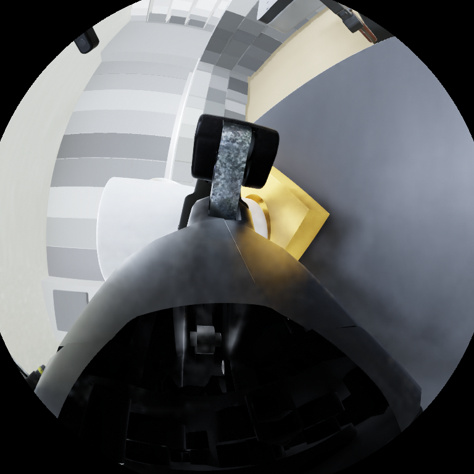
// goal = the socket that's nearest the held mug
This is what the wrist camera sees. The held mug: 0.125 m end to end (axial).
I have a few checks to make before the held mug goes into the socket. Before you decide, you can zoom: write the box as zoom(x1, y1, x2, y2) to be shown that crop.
zoom(90, 70, 340, 320)
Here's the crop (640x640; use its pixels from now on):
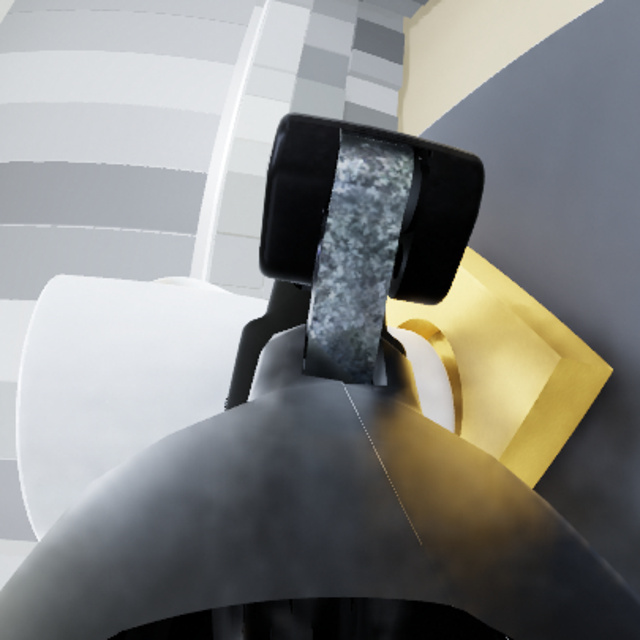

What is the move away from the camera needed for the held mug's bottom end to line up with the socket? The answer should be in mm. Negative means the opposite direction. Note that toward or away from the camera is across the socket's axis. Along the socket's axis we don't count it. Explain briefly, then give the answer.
Leading end at [400, 421], socket at [405, 413]
Gap along the axis ≈ 2.3 mm
Pushed straight in, it lands at [406, 421]
Its miss has a component of 1.6 px towards the camera
Scale that way ≈ 1.25 px/mm
Offset = 1.6 / 1.25 = 1.3 mm
Answer: 1.3

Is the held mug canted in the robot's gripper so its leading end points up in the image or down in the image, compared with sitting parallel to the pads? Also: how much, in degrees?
0 deg

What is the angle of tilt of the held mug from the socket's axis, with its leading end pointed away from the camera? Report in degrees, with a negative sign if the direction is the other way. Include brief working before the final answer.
If it were straight, the held mug would be seen about 61° from end-on
It's seen about 59° from end-on
Its tail end leans 61 - 59 = 2° towards the camera, so its leading end points away from the camera
Answer: 2

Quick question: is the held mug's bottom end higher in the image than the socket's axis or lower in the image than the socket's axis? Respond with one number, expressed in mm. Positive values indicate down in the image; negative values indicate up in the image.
3.3

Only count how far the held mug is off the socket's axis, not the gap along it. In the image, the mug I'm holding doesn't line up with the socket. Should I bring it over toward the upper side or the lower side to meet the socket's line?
upper

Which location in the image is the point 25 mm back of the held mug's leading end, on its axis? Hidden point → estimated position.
[341, 420]

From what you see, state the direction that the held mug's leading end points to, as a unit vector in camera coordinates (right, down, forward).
[0.88, 0.02, 0.47]

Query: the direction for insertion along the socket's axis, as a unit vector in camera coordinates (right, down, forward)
[0.90, 0.04, 0.43]

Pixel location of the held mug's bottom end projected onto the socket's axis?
[399, 413]

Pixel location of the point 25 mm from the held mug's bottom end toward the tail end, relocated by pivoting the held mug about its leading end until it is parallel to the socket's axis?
[340, 418]
